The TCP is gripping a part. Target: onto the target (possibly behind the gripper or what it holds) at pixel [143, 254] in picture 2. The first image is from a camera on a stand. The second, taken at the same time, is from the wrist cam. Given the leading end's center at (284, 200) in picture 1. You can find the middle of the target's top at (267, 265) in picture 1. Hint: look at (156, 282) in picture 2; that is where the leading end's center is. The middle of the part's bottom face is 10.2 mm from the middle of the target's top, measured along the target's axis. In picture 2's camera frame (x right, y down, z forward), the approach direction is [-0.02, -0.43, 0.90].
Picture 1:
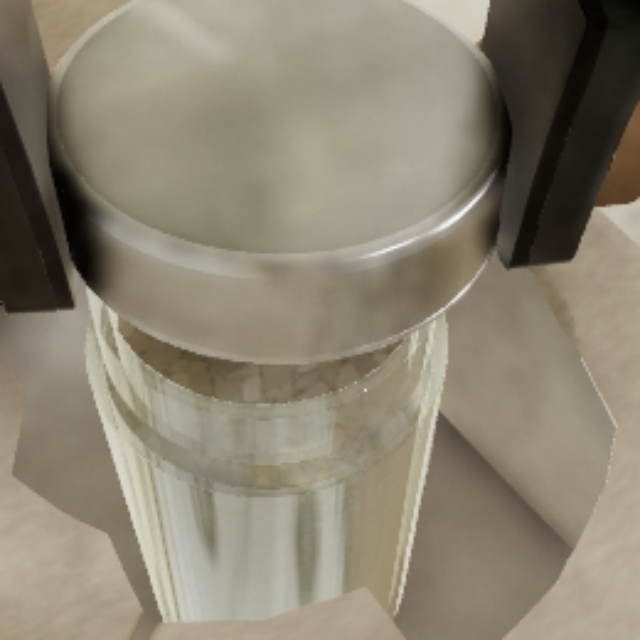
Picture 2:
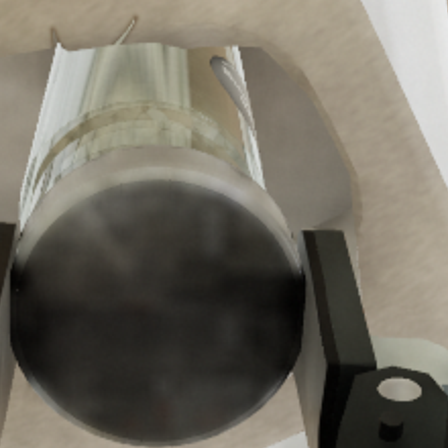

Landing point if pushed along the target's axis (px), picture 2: (156, 252)
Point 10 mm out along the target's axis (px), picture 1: (264, 206)

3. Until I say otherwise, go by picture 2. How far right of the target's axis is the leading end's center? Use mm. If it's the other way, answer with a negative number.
2
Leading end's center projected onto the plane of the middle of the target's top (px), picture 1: (286, 259)
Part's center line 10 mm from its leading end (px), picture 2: (157, 307)

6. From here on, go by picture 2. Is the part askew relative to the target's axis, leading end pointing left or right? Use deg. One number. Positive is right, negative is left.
-1

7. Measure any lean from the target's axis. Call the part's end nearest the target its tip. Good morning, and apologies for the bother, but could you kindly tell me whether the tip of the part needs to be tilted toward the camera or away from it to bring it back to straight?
Toward

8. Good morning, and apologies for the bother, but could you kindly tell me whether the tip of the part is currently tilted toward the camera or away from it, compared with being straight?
Away
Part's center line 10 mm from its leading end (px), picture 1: (282, 123)
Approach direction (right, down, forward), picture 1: [-0.10, 0.51, 0.86]
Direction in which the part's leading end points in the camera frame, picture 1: [-0.08, 0.61, 0.78]
